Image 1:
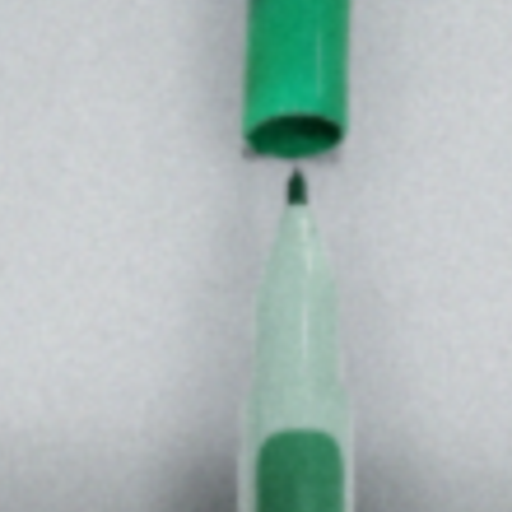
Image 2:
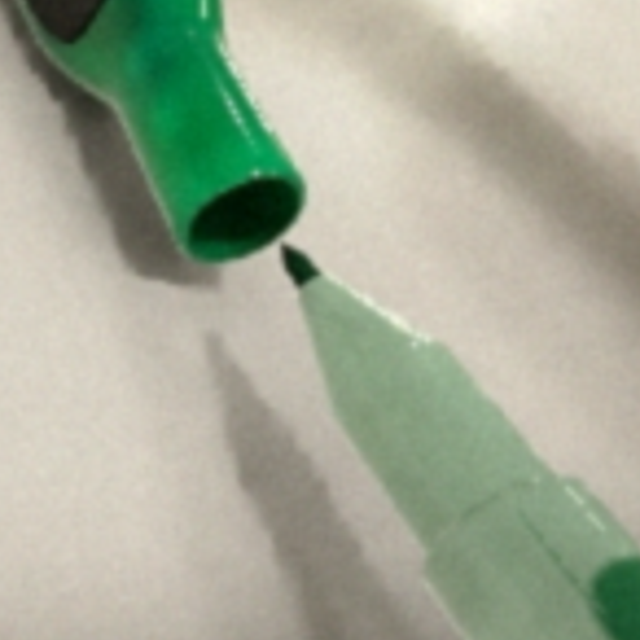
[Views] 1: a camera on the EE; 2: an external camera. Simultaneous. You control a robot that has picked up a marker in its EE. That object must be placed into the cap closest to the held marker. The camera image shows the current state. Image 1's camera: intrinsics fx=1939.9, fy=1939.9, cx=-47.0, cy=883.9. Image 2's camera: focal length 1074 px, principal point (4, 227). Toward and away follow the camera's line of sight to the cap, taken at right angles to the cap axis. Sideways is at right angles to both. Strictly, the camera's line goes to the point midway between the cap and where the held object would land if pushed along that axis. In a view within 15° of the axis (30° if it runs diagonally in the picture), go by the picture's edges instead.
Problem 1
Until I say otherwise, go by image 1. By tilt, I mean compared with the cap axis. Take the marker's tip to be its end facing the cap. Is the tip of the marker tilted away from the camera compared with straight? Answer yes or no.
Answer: yes

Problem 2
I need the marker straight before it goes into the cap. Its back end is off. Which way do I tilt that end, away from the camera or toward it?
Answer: Away from the camera.

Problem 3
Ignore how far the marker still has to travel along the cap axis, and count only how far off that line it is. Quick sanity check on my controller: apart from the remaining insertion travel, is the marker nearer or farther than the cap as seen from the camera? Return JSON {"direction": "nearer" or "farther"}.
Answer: {"direction": "nearer"}

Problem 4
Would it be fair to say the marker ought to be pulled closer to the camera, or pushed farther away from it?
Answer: pushed

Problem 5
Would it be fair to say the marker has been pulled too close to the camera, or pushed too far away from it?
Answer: pulled
